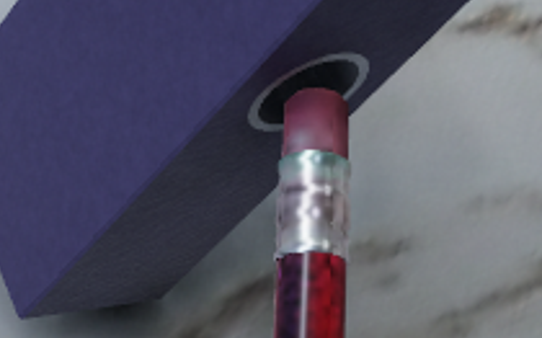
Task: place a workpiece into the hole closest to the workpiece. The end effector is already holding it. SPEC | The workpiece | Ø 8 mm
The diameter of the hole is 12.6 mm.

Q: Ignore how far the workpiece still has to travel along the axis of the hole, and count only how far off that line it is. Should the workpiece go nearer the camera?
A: No
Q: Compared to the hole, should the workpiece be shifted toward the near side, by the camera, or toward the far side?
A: Toward the far side, 2 mm.
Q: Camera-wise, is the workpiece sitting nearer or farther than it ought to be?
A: nearer
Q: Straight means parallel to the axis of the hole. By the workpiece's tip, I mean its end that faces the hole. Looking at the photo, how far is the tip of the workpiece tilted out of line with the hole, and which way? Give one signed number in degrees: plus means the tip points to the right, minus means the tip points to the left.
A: 26°
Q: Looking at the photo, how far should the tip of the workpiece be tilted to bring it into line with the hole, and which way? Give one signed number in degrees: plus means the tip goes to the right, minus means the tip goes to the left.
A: -26°
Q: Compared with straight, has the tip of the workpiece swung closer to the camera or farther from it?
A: farther
